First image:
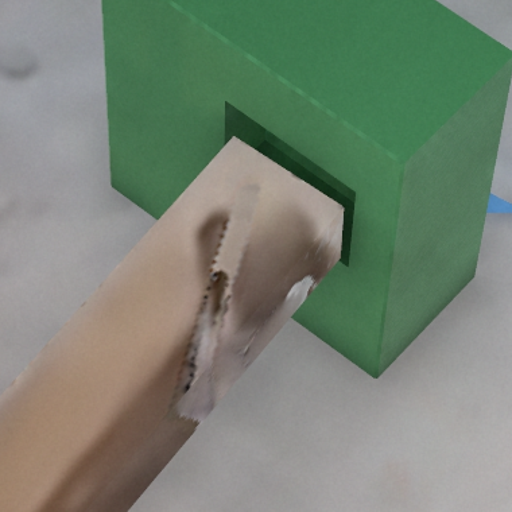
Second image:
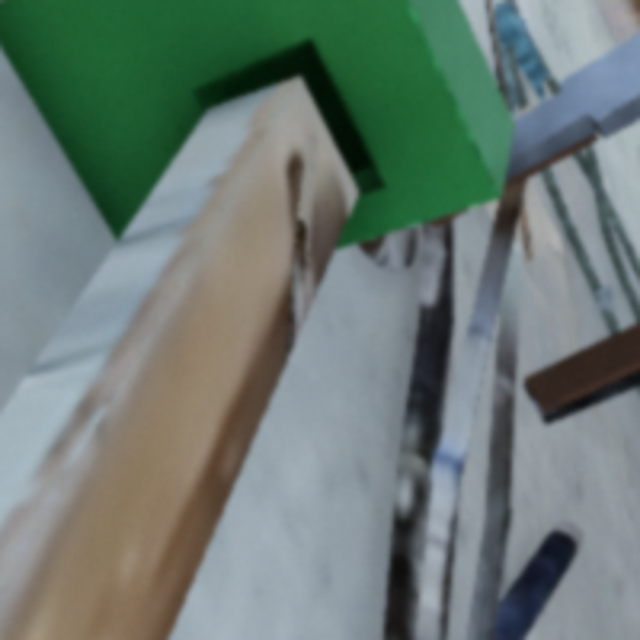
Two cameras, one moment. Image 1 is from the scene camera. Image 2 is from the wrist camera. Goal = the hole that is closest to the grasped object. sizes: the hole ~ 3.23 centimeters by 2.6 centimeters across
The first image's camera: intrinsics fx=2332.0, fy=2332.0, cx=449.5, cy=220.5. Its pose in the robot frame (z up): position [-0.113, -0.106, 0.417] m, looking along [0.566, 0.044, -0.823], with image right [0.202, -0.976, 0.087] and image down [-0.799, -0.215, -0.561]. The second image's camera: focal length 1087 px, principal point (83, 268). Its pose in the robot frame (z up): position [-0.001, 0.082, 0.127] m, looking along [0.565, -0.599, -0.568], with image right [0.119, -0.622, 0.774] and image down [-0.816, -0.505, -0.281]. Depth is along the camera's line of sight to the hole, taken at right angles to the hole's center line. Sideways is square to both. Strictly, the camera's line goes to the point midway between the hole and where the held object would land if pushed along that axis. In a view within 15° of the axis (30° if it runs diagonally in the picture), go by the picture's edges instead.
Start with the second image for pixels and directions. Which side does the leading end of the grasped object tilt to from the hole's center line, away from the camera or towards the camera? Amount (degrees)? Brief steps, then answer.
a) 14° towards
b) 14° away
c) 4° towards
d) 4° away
If it were straight, the grasped object would be seen about 29° from end-on
It's seen about 33° from end-on
Its tail end leans 33 - 29 = 4° away from the camera, so its leading end points towards the camera
Answer: c
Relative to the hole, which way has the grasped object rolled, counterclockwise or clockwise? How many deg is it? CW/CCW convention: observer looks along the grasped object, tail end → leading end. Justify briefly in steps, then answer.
Across its leading end, its midline runs from (254, 90) to (312, 205)
Matched to the hole, that would run from (252, 91) to (314, 204)
So it's rolled about 2° clockwise
Answer: 2° clockwise
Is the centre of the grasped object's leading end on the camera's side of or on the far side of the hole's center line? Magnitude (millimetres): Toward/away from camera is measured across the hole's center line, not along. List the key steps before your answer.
The second image: leading end at (284, 149), hole at (287, 138)
The first image: leading end at (289, 196), hole at (287, 185)
Let g be the gap along the axis, d the offset away from the second image's camera, and s the offset to the right in the second image
s ≈ 0.5 mm
In the second image it looks 2.1 mm out along the axis: 0.47 g + 0.88 d = 2.1
In the first image it looks 1.2 mm out along the axis: 0.89 g + 0.23 d - 0.39 s = 1.2
Solving: g = 1.1 mm, d = 1.8 mm
Answer: 1.8 mm to the far side
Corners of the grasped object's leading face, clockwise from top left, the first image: (236, 133), (344, 207), (341, 257), (237, 185)
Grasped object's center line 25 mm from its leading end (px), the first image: (207, 285)
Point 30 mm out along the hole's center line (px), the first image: (184, 283)
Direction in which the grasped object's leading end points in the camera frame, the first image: [0.59, -0.68, 0.43]
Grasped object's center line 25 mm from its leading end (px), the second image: (242, 217)
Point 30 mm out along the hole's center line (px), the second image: (246, 212)
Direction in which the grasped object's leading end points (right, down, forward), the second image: [0.43, -0.56, 0.71]
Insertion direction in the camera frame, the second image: [0.38, -0.51, 0.77]
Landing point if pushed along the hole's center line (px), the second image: (285, 146)
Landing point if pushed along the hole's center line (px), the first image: (293, 192)
